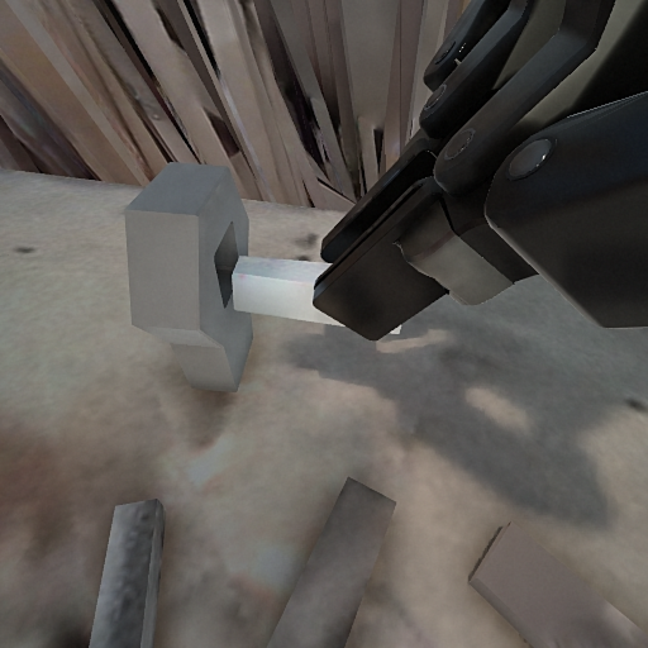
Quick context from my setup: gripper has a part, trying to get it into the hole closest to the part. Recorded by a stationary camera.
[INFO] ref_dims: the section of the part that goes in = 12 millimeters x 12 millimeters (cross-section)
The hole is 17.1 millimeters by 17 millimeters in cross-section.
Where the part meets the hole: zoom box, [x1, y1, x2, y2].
[190, 210, 380, 400]
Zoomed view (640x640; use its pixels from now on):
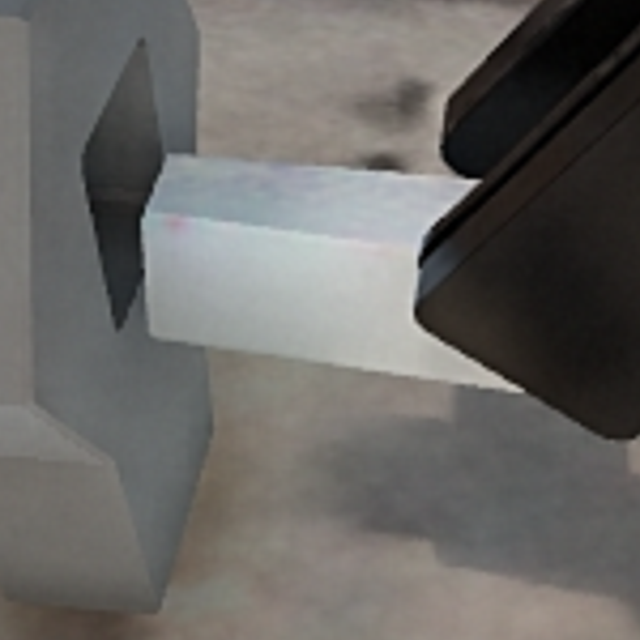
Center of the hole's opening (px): (130, 185)
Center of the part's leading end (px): (152, 244)
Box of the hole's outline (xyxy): [78, 29, 170, 340]
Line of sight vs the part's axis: 76 deg
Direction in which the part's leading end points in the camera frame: [-0.99, -0.11, 0.00]
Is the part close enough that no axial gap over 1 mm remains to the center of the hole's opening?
Yes
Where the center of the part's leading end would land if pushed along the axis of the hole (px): (141, 243)
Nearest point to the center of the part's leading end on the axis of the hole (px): (142, 185)
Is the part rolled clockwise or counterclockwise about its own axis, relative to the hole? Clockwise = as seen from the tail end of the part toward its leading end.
Clockwise
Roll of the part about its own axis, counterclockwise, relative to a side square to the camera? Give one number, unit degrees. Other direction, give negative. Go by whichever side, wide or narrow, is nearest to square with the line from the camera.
30
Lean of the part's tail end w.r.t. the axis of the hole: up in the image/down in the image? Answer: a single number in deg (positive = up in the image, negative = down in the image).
-1
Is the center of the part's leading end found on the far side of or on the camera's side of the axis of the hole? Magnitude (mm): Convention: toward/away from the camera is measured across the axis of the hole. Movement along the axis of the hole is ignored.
4 mm to the far side
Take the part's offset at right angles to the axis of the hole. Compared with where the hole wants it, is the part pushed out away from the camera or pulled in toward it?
Pushed out
